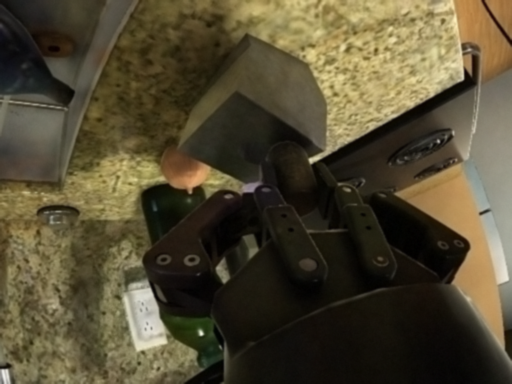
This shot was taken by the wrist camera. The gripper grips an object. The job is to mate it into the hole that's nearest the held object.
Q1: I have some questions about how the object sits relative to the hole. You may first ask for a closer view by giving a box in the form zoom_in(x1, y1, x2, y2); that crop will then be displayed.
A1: zoom_in(200, 90, 360, 250)
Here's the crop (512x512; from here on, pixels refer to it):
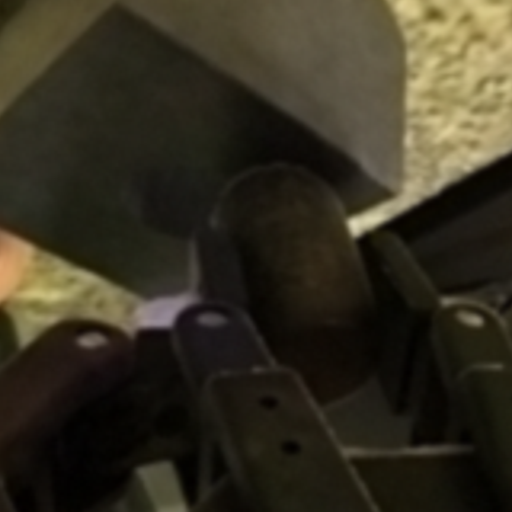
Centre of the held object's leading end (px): (274, 210)
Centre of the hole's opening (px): (187, 204)
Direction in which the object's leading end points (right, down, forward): [-0.06, -0.72, 0.69]
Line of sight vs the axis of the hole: 57.4 degrees
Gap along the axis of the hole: 4 mm

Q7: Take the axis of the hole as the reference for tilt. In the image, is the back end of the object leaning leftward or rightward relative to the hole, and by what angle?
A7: Rightward, 11.9°

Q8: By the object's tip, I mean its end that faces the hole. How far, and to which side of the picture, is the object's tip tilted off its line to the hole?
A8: 11.9° to the left

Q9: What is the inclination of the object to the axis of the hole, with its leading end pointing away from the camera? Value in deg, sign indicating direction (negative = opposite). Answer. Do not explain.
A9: 19.9

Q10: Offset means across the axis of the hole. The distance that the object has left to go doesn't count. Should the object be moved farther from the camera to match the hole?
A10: Yes
